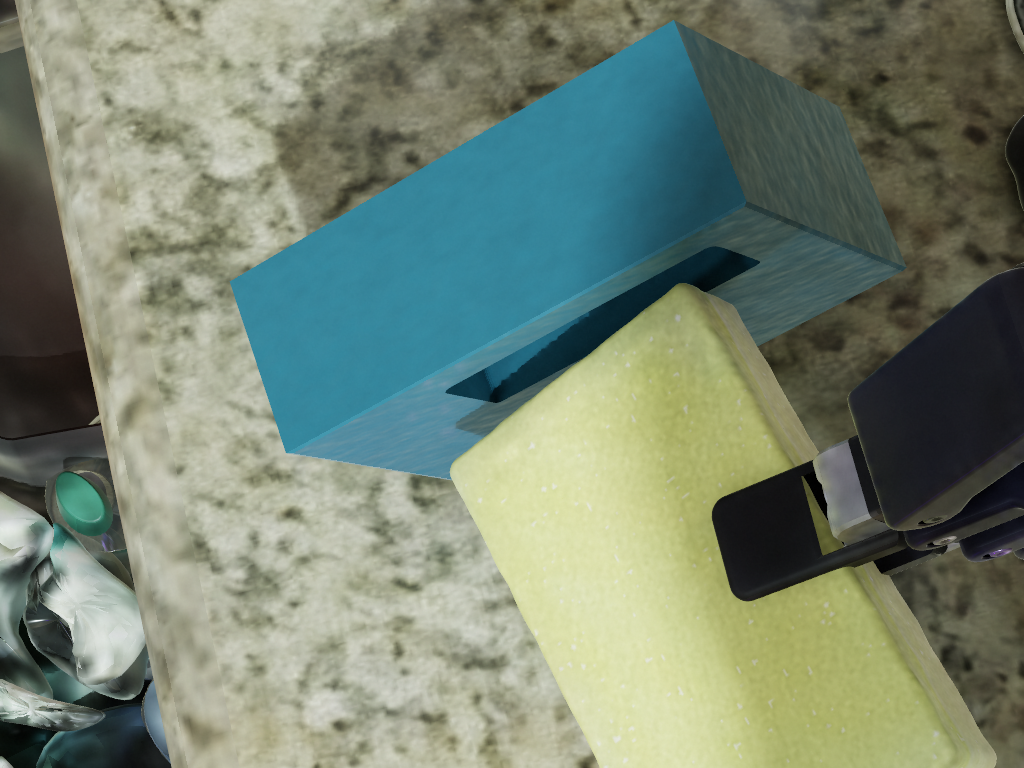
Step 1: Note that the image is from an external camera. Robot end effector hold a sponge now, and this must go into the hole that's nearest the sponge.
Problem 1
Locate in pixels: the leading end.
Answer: (585, 380)

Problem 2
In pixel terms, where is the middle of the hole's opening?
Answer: (600, 327)

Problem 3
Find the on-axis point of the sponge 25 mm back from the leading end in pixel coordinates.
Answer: (637, 474)

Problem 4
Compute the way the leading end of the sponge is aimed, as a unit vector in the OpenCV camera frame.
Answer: [-0.42, -0.79, 0.45]

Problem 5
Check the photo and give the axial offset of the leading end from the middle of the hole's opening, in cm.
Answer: 0.7

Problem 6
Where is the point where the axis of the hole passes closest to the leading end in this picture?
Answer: (611, 358)

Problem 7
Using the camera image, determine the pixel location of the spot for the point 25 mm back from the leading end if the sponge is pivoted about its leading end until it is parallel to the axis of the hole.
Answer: (624, 486)

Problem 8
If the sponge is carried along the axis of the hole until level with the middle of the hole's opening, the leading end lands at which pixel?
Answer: (574, 349)

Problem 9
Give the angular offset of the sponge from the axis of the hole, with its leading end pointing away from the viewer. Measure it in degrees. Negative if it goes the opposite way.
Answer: 9

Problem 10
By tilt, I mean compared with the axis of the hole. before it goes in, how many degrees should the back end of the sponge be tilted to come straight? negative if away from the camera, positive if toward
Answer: -9°

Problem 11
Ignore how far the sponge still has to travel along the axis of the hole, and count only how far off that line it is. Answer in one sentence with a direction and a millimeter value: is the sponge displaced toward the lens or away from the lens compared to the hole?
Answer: It is displaced 8 mm away from the lens.

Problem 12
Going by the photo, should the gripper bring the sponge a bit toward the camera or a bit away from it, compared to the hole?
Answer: A bit toward the camera, 8 mm.

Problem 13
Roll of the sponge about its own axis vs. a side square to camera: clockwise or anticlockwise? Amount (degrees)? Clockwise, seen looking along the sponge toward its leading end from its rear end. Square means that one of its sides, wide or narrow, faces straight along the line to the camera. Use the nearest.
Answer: 20 degrees anticlockwise

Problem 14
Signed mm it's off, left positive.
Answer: 7 mm

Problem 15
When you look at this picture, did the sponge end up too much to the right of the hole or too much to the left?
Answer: left

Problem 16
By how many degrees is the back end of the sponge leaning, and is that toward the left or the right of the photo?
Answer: 8°, toward the right.
